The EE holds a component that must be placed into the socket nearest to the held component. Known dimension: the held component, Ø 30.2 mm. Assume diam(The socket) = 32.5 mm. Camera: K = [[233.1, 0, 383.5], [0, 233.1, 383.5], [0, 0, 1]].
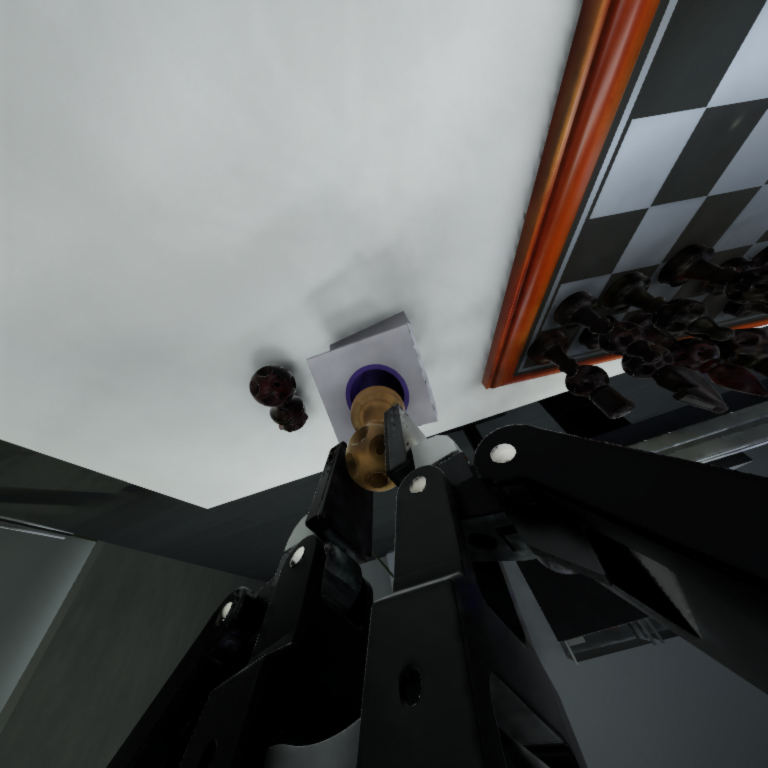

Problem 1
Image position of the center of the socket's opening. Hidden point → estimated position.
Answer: (376, 396)

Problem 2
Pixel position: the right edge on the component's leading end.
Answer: (404, 410)

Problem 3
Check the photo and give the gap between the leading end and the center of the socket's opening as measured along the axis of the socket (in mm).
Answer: 6.3

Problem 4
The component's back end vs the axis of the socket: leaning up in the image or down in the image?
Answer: Down

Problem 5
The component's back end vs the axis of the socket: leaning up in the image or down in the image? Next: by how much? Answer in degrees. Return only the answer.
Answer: 4° down

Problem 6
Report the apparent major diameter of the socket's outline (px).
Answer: 55

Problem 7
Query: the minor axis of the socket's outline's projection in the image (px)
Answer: 52

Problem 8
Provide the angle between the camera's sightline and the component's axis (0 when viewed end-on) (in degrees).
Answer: 23

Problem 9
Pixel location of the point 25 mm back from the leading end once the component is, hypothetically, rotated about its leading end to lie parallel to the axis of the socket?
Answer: (367, 428)

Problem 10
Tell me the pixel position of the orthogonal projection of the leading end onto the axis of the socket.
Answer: (374, 399)

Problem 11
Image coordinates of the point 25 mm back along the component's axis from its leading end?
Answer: (376, 431)

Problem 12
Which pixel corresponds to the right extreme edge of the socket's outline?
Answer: (404, 397)

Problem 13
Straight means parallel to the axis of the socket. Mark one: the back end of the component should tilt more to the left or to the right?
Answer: left

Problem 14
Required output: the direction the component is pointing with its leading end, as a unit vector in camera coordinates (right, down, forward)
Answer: [0.00, -0.29, 0.96]

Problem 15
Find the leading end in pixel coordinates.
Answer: (378, 410)

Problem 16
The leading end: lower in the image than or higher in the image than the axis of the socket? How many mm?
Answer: 6.5 mm lower

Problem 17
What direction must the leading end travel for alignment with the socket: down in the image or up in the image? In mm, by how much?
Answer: 6.5 mm up

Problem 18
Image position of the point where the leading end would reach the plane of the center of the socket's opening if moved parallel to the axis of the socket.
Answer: (380, 407)

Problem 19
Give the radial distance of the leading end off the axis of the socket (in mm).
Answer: 6.8
